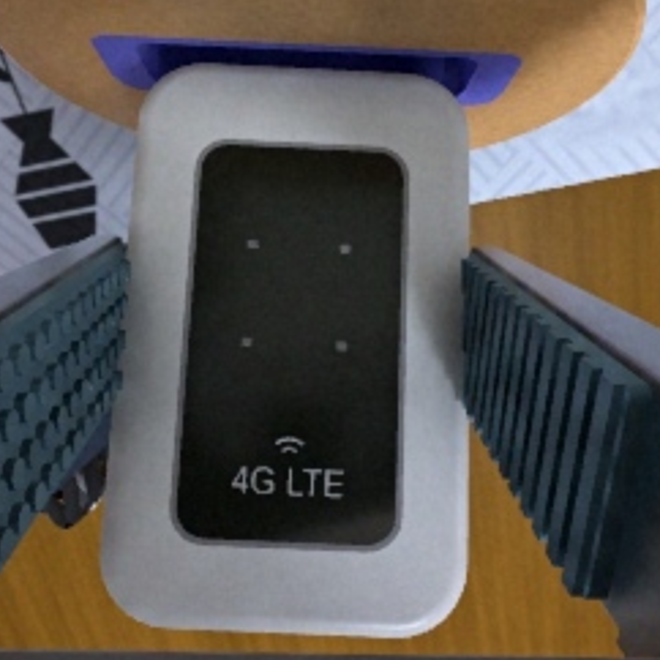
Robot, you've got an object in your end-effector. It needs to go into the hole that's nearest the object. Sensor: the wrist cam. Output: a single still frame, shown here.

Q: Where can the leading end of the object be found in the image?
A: (307, 84)
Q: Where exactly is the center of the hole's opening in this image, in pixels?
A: (306, 73)
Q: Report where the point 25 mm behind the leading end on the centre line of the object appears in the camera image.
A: (300, 217)
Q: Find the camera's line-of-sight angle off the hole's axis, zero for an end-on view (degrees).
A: 65.8
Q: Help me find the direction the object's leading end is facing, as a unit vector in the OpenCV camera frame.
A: [0.04, -0.99, 0.16]
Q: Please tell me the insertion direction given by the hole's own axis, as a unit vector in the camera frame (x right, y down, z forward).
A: [0.05, -1.00, 0.03]
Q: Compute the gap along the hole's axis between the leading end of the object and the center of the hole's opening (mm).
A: 2
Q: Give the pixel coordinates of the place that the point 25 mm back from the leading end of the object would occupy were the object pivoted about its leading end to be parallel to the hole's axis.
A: (299, 222)
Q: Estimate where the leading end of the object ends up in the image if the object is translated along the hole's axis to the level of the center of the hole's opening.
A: (307, 73)
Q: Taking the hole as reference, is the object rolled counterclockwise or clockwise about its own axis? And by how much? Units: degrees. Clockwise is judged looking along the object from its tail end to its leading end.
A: 1.1 degrees clockwise
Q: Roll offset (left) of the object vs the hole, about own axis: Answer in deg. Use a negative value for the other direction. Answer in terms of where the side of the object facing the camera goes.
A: -1.1
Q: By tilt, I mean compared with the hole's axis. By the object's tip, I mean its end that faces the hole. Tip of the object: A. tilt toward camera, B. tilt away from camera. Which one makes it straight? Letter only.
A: A
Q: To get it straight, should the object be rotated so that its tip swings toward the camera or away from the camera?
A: Toward the camera
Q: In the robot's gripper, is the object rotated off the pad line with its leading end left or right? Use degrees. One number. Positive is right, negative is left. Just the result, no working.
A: 1.3
